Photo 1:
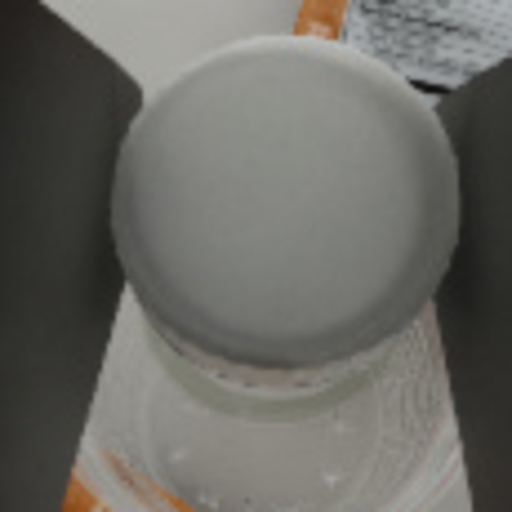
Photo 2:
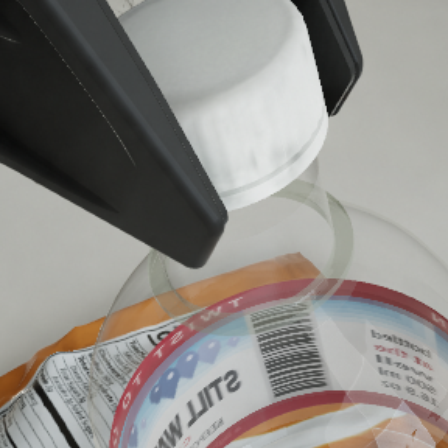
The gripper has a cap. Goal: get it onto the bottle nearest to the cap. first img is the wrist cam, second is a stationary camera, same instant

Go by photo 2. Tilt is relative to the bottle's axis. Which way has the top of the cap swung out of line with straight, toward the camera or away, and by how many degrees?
Away from the camera, 2°
